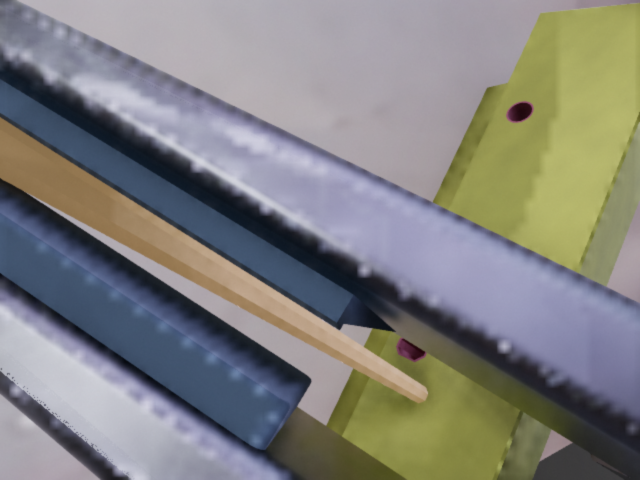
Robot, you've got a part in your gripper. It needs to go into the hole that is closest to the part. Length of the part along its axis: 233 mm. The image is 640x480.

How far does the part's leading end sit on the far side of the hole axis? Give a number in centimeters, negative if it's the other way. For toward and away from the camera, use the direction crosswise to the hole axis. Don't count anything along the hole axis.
-0.90
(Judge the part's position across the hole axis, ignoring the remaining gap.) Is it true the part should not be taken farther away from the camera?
No
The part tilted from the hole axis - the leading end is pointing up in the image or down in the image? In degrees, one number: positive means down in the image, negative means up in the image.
+1
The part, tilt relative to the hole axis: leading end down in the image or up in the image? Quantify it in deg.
1° down
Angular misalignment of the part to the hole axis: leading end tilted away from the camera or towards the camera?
Towards
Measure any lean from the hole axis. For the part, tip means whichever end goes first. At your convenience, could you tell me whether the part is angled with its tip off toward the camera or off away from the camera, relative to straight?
Toward
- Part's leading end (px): (417, 393)
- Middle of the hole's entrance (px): (413, 345)
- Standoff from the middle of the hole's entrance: 0.24 cm
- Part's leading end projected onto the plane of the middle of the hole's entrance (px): (421, 395)
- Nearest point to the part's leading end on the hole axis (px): (409, 342)
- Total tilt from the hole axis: 3°
